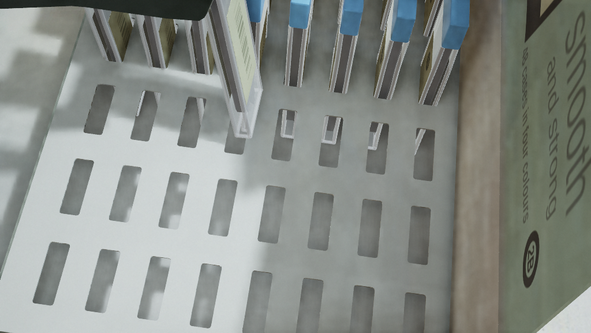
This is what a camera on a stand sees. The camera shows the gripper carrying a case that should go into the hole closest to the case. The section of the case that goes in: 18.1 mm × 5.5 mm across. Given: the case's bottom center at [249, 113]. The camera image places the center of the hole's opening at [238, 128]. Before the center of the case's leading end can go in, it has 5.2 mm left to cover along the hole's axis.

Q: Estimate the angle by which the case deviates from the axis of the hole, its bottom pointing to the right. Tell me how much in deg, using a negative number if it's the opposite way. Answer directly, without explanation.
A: 6.8
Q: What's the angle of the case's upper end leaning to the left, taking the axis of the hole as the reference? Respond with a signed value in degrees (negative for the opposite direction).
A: 6.8
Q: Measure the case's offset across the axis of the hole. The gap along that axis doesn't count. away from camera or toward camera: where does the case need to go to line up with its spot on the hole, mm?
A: toward camera, 2 mm
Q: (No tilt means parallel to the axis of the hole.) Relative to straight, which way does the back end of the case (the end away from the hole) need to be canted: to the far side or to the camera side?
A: Camera side
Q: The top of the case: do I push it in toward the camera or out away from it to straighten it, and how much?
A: In toward the camera, 4.4 degrees
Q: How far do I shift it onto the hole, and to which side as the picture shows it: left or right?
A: 3 mm to the left
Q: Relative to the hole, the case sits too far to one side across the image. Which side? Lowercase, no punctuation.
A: right
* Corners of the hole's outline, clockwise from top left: [233, 101], [252, 104], [243, 155], [223, 152]
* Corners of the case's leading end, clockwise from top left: [246, 88], [263, 89], [252, 140], [234, 138]
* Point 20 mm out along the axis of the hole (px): [236, 92]
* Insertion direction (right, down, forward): [-0.05, 0.45, 0.89]
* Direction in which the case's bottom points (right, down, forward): [0.08, 0.51, 0.86]
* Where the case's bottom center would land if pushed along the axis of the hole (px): [249, 122]
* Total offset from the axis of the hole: 4 mm
